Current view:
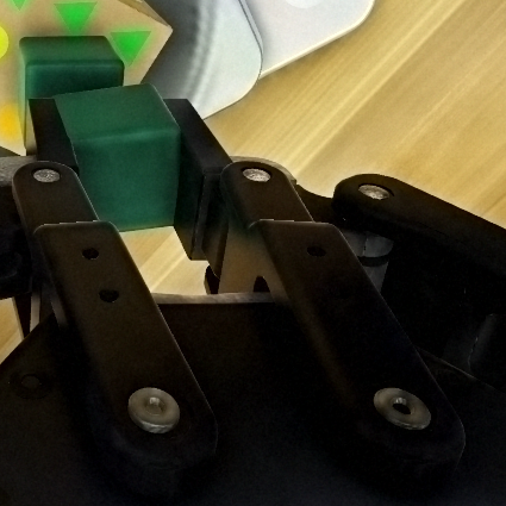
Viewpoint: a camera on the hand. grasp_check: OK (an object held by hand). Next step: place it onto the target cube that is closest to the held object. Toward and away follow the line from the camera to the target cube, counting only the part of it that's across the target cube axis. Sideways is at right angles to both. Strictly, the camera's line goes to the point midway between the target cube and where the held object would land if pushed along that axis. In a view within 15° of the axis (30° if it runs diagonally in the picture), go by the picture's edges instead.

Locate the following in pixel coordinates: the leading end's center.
[103, 133]
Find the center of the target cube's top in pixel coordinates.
[74, 109]
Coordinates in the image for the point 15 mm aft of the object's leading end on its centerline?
[114, 162]
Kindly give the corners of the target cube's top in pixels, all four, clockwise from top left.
[26, 63], [125, 62], [118, 152], [24, 153]
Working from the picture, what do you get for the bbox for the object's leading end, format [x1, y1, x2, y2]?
[47, 79, 156, 184]
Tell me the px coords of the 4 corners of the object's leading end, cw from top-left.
[47, 93], [153, 79], [156, 171], [57, 184]
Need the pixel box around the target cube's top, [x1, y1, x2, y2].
[24, 62, 125, 153]
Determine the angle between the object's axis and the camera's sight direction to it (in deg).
28
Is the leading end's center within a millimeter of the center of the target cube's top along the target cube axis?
No
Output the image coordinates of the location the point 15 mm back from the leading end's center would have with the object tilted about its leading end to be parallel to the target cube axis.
[115, 160]
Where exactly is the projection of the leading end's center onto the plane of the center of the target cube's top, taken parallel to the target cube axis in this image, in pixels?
[96, 117]
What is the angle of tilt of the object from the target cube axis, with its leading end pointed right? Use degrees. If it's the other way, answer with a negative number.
+1
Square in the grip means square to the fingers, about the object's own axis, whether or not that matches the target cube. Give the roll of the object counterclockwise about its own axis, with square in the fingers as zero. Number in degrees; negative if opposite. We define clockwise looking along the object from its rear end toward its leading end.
+8
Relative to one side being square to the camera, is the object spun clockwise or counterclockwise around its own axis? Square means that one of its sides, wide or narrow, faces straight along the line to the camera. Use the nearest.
Clockwise
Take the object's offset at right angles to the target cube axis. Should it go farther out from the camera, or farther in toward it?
Farther in toward the camera, 5 mm.
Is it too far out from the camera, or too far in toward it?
Too far out from the camera, 5 mm.
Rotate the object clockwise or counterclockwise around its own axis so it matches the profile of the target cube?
Clockwise
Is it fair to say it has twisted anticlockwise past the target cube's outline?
Yes
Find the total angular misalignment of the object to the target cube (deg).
2
